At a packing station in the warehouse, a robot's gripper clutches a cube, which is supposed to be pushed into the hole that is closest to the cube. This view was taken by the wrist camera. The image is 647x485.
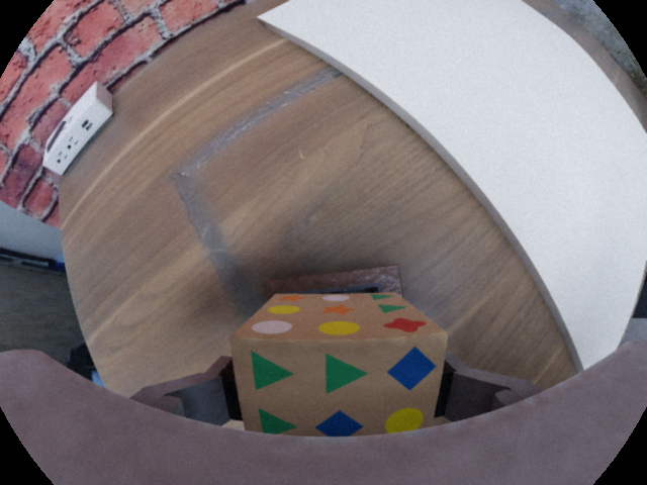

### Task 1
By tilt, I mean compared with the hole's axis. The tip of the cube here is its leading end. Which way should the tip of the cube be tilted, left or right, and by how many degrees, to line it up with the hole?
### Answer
Right, 2 degrees
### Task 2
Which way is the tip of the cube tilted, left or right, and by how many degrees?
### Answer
Left, 2 degrees
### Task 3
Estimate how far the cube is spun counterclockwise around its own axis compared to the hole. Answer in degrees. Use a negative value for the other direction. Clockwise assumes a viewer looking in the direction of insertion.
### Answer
-6
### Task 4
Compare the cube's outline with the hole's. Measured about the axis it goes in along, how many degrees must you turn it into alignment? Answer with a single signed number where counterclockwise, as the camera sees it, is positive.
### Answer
+6 degrees
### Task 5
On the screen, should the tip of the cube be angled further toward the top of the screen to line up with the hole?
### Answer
No
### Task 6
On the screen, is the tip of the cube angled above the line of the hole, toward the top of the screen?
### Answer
Yes
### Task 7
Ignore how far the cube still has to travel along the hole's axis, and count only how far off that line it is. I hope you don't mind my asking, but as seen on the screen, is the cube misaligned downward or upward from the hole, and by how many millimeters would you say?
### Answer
Upward, 1.0 mm
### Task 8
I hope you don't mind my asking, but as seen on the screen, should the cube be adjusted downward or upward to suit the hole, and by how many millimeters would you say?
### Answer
Downward, 1.0 mm
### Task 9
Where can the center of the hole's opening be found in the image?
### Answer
(336, 338)
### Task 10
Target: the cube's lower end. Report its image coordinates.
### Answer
(335, 349)
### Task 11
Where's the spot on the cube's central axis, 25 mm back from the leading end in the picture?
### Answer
(337, 376)
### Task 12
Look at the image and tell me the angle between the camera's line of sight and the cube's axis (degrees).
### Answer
25°
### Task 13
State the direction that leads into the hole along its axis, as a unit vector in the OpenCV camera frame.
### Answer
[0.07, 0.20, 0.98]
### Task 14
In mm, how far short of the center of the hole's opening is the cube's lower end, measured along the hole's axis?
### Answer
Can't tell exactly from nearly end-on: probably 22 to 38 mm. A look from the side would help.
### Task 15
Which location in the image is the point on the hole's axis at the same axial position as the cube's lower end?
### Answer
(334, 351)
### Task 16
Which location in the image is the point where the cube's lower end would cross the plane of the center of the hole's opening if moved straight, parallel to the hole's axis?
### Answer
(337, 337)
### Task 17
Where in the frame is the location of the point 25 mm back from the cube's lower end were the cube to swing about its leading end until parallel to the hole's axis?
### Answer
(334, 364)
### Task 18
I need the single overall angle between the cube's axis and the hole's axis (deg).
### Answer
12°
